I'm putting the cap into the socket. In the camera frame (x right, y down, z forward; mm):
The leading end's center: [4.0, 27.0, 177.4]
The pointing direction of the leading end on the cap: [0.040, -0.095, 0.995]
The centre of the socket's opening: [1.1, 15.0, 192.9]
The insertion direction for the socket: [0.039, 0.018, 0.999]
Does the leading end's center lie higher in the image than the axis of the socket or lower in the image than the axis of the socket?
lower

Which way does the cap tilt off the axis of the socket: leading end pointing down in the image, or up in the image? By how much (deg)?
6° up

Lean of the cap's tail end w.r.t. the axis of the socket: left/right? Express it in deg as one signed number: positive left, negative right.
0

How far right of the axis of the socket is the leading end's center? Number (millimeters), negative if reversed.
3.5
